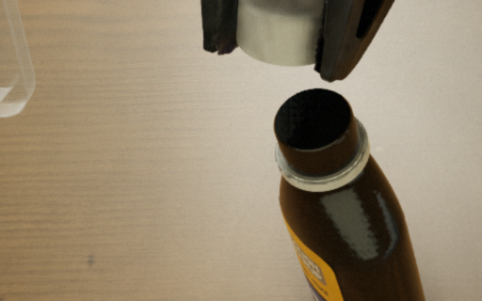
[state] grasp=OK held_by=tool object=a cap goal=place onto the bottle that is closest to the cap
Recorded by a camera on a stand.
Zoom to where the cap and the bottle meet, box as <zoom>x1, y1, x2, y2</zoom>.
<zoom>220, 0, 470, 250</zoom>
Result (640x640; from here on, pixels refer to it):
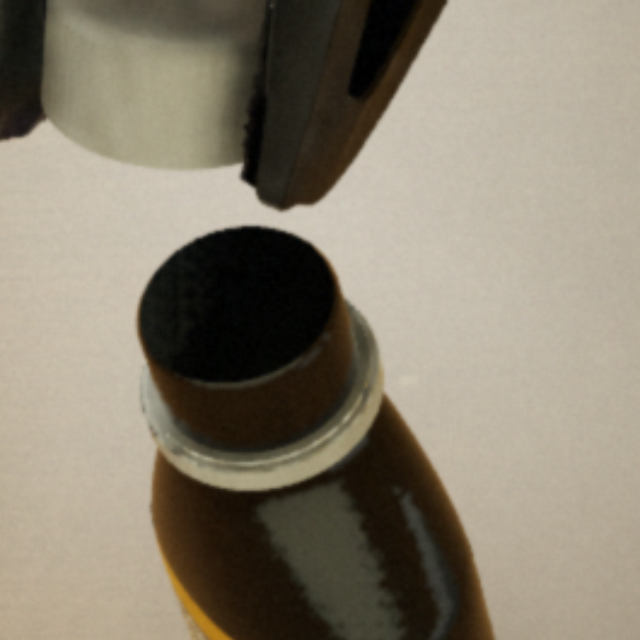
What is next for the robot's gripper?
Tilt the cap's upper end 18° left and 16° towards the camera, pivoting on its bottom. Then push it straight on.
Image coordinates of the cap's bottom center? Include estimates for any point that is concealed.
(174, 103)
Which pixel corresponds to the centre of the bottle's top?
(236, 303)
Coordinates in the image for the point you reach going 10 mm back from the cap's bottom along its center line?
(178, 26)
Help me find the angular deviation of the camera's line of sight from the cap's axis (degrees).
60
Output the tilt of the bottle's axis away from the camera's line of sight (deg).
39
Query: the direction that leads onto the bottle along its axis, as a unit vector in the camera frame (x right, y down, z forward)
[0.22, 0.59, 0.78]
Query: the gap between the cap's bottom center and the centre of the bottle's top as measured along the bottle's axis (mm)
38
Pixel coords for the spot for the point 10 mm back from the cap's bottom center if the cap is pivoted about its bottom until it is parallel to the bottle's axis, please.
(156, 46)
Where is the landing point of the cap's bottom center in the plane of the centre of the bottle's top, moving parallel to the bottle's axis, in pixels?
(236, 301)
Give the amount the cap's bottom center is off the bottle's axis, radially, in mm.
0
